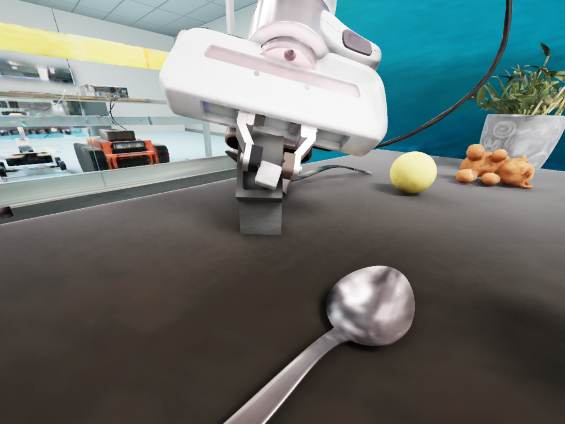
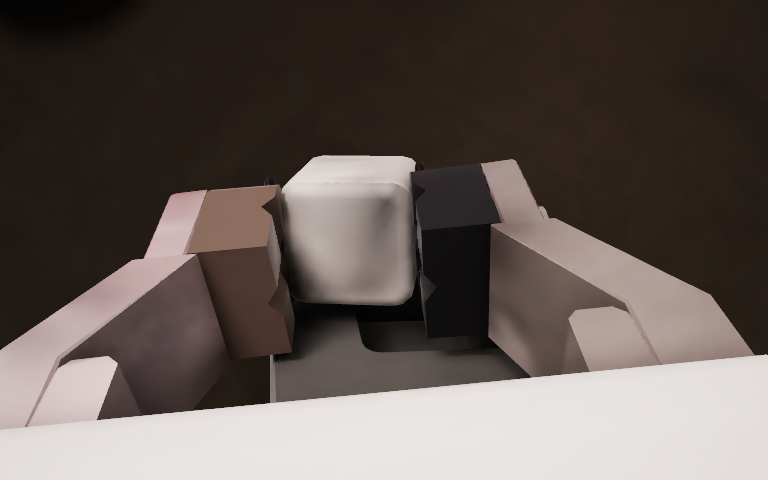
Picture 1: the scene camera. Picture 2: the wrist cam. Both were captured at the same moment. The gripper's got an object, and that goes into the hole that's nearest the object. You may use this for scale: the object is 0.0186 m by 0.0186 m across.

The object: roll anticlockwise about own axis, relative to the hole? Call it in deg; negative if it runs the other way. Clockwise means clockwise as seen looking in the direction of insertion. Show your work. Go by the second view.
Across its leading end, its midline runs from x=302, y=281 to x=415, y=284
Matched to the hole, that would run from x=301, y=288 to x=414, y=278
So it's rolled about 17° clockwise
So: -17
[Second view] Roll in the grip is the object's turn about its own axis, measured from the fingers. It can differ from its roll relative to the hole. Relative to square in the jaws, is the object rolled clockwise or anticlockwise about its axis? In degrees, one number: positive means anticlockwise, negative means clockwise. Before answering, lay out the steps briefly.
Across its leading end, its midline runs from x=302, y=281 to x=415, y=284
Square in the fingers, that would run from x=301, y=284 to x=415, y=281
So it's rolled about 9° clockwise
So: -9
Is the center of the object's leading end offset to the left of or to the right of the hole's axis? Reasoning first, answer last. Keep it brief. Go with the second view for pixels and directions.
Leading end at x=358, y=283, hole at x=426, y=306
Gap along the axis ≈ 3.8 mm
Pushed straight in, it lands at x=357, y=303
Its miss has a component of 69.8 px to the left
Scale that way ≈ 6.28 px/mm
Offset = 69.8 / 6.28 = 11.1 mm
So: Left
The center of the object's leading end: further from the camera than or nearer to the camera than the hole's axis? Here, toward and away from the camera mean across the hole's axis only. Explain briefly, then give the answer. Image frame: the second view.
The second view: leading end at x=358, y=283, hole at x=426, y=306
The first view: leading end at x=267, y=177, hole at x=255, y=177
Let g be the gap along the axis, d the offset away from the second view's camera, and s the offset to the right in the second view
s ≈ -11.1 mm
In the second view it looks 2.2 mm out along the axis: 0.86 g + 0.51 d + 0.03 s = 2.2
In the first view it looks -3.5 mm out along the axis: 0.31 g - 0.8 d + 0.51 s = -3.5
Solving: g = 3.7 mm, d = -1.3 mm
So: Nearer
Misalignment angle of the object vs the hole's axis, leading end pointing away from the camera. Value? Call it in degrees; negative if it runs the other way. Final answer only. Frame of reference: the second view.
-6
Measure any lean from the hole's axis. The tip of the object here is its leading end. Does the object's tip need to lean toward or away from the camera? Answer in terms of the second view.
It needs to lean away from the camera.
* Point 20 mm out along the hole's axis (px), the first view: x=253, y=169
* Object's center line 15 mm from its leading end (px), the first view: x=268, y=174
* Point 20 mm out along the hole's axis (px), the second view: x=441, y=189
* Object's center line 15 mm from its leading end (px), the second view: x=355, y=190
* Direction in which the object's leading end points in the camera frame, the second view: [0.02, 0.94, 0.34]
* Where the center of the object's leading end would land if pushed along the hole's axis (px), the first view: x=268, y=178
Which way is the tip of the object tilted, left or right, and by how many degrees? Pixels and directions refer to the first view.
Left, 3 degrees
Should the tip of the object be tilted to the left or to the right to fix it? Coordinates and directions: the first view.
The tip should be tilted to the right.
